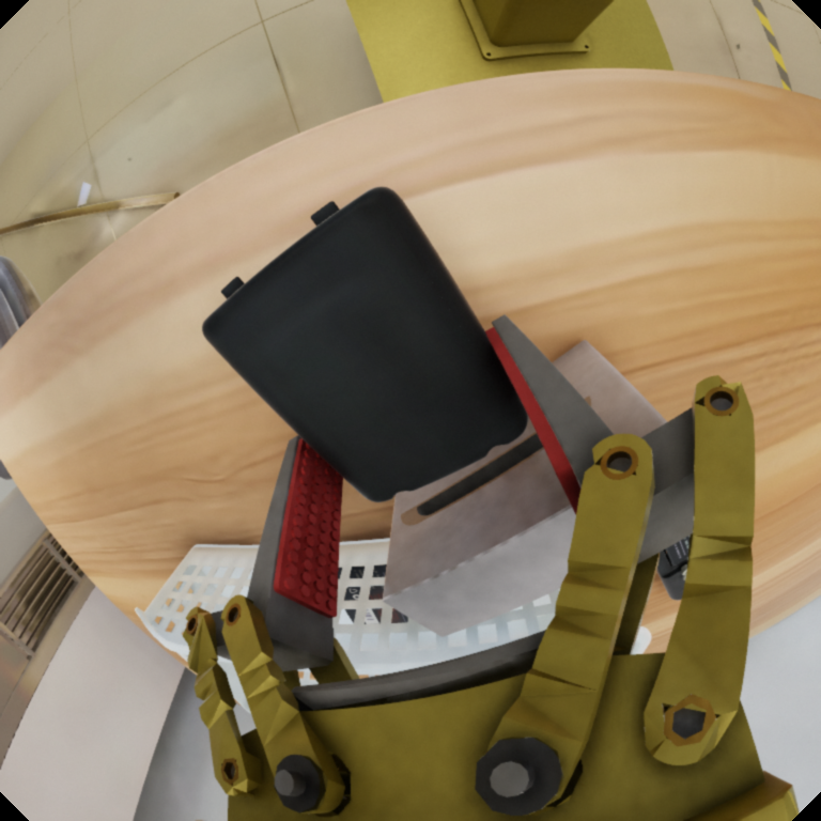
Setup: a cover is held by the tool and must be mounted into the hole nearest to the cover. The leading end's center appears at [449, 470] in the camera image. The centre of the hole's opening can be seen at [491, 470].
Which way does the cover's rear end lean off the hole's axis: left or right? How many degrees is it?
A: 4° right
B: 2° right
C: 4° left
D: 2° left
A

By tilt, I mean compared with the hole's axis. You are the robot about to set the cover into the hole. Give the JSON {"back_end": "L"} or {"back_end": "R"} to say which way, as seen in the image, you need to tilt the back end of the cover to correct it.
{"back_end": "L"}

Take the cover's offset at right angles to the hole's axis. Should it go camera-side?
Yes.

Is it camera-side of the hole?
No.

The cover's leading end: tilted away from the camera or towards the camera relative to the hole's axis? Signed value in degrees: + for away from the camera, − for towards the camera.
11

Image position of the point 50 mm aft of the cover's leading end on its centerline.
[362, 364]

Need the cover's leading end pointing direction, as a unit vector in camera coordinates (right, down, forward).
[0.54, 0.67, 0.51]

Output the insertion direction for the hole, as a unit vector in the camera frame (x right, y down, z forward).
[0.65, 0.68, 0.34]

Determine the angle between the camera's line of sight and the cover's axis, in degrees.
49°

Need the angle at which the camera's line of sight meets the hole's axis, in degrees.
55°

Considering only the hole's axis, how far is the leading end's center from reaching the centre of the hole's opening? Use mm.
9.7 mm

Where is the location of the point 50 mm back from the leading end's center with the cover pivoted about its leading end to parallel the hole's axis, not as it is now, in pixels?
[347, 366]

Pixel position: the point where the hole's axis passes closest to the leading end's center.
[475, 453]

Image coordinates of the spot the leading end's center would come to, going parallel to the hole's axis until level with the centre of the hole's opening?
[466, 487]

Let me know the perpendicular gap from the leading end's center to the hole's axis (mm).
11.1 mm
